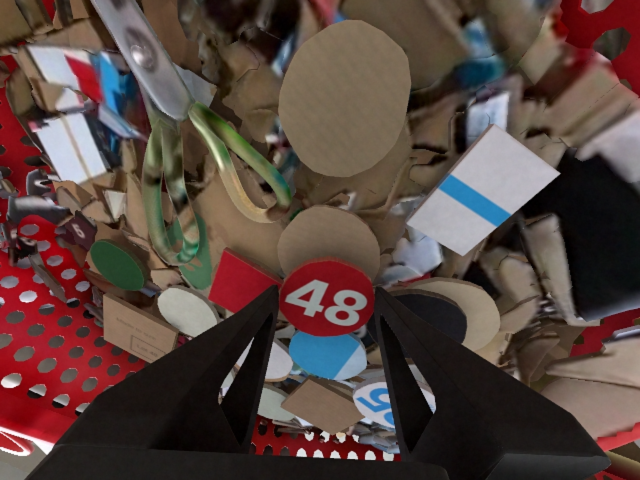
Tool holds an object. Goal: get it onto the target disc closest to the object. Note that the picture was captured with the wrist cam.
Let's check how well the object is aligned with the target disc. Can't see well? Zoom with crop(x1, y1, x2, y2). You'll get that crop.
crop(170, 80, 440, 350)
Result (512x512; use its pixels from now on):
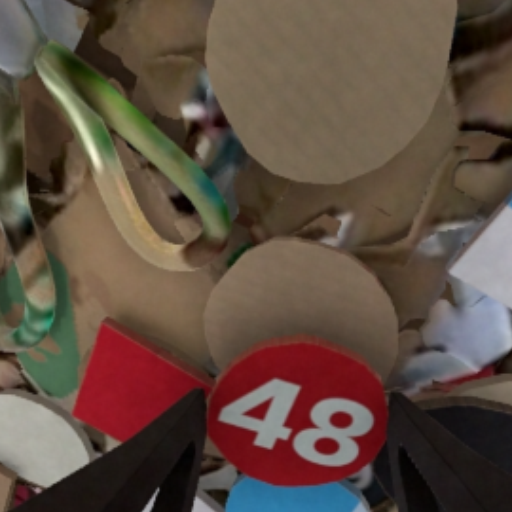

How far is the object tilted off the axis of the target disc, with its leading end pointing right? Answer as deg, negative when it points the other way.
-9

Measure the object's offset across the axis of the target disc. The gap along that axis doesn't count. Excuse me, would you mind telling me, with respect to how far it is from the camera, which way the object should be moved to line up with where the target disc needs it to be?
Nearer the camera

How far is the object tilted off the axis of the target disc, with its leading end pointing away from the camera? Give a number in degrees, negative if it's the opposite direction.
2
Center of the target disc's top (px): (299, 338)
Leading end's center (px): (295, 413)
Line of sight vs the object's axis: 42°
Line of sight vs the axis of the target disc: 33°
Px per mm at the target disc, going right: 3.3
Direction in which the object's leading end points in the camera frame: [0.03, -0.44, 0.90]
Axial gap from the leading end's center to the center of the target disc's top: 7.9 mm
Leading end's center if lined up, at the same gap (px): (294, 353)
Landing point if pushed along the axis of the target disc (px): (299, 397)
